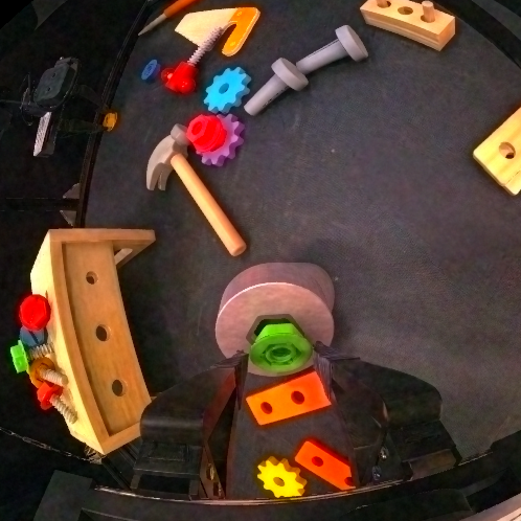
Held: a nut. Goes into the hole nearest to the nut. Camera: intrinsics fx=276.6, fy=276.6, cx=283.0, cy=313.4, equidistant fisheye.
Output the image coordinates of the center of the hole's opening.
(275, 336)
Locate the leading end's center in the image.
(279, 338)
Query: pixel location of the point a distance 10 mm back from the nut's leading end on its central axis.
(280, 351)
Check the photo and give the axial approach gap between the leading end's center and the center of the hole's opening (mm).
4.4 mm
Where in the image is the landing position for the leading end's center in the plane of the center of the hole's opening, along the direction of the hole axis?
(279, 333)
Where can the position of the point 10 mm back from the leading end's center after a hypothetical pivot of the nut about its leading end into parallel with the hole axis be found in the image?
(280, 349)
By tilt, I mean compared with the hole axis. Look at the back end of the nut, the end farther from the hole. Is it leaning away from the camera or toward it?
Away
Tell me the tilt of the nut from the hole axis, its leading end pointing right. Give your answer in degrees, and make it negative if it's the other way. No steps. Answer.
-1
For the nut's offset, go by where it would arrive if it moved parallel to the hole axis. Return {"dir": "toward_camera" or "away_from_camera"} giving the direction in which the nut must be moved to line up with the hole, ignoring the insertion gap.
{"dir": "away_from_camera"}
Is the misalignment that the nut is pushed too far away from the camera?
No
